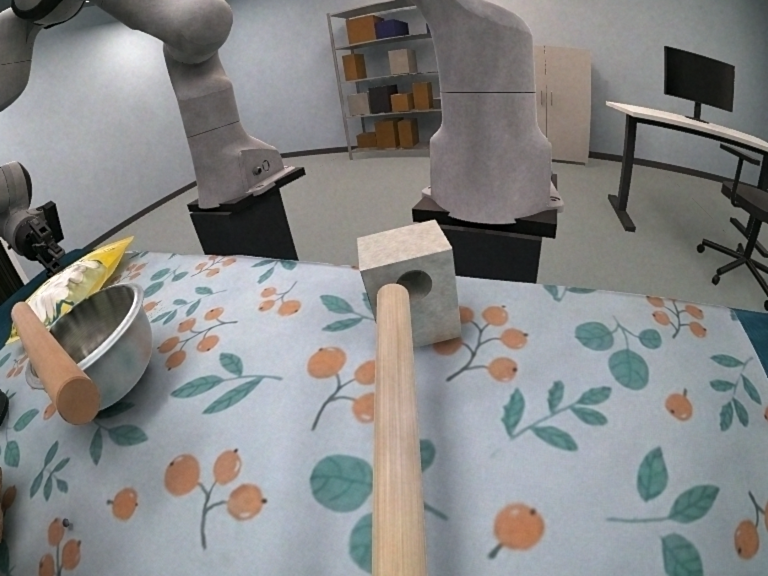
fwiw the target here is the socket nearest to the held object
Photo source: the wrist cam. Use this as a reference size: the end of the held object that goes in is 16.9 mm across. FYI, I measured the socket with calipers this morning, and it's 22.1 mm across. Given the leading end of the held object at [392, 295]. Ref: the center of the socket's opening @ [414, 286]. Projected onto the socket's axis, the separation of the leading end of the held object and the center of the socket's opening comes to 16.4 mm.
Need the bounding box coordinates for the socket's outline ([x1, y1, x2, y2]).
[395, 270, 432, 301]
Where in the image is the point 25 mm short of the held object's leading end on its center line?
[393, 328]
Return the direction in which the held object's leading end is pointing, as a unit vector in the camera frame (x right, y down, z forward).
[0.00, -0.62, 0.79]
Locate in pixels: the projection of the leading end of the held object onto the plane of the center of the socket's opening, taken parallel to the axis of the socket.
[389, 278]
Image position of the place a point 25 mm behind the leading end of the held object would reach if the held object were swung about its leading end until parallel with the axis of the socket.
[399, 325]
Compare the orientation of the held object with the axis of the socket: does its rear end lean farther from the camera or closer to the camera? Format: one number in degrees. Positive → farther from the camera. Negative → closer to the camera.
3.0
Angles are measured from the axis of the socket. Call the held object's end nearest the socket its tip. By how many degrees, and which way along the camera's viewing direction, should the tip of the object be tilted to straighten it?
3.0° away from the camera
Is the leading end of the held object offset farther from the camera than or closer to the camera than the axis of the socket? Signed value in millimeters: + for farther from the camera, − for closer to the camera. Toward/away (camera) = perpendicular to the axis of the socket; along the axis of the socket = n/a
-9
